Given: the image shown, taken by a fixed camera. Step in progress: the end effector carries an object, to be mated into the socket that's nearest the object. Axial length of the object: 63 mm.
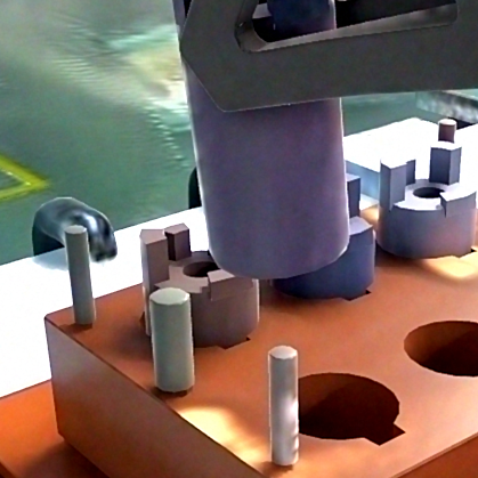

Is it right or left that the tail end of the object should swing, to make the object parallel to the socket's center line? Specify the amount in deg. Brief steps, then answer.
Leading end at (279, 247)
30 mm back along its center line: (265, 109)
If it were straight, that would be at (277, 106)
The difference has a component of 12.2 px left
At about 5.15 px/mm, that's 12.2 / 5.15 = 2.4 mm
Its tail end leans asin(2.4 / 30) = 5° that way, so its leading end points right
=> 5° right

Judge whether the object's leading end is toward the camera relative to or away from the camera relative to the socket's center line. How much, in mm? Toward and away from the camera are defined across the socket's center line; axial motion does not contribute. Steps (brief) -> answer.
Leading end at (279, 247), socket at (342, 408)
Gap along the axis ≈ 40.3 mm
Pushed straight in, it lands at (282, 411)
Its miss has a component of 3.8 px toward the camera
Scale that way ≈ 2.35 px/mm
Offset = 3.8 / 2.35 = 1.6 mm
=> 1.6 mm toward

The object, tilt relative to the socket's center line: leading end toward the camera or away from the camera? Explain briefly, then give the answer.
If it were straight, the object would be seen about 66° from end-on
It's seen about 63° from end-on
Its tail end leans 66 - 63 = 3° toward the camera, so its leading end points away from the camera
=> away

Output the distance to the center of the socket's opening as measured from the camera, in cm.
25.1 cm

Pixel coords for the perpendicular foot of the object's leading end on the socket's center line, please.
(345, 244)
